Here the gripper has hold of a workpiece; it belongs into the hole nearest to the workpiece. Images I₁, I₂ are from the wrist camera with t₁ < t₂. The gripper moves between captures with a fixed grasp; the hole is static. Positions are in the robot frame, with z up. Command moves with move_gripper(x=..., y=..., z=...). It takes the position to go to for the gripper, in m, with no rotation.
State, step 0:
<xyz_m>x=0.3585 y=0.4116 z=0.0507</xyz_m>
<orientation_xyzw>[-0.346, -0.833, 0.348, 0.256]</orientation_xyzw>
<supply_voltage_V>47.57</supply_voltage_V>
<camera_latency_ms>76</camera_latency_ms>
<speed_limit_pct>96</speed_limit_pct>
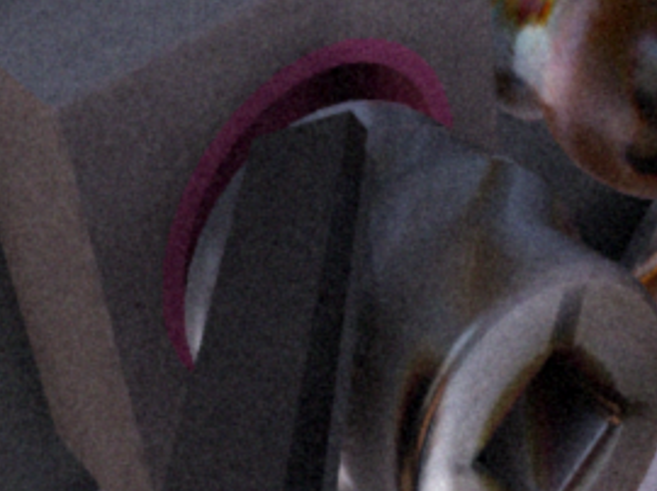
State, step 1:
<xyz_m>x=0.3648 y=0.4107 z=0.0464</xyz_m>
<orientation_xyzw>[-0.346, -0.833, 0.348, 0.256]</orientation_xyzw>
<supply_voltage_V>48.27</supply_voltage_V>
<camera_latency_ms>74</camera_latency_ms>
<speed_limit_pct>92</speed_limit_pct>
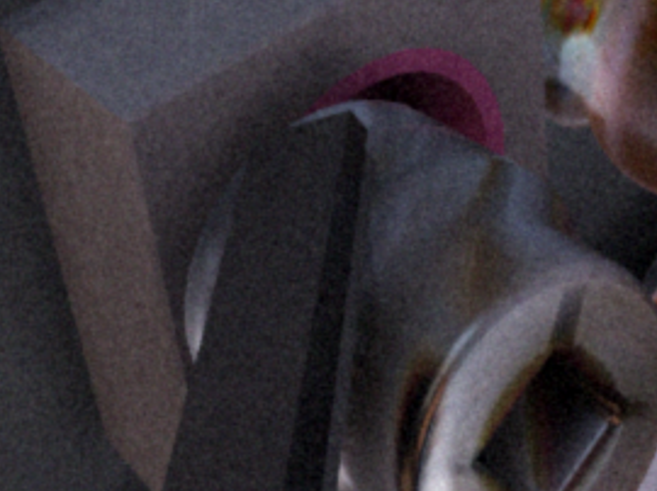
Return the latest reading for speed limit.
92%
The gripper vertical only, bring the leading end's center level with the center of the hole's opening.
move_gripper(x=0.3648, y=0.4107, z=0.0409)
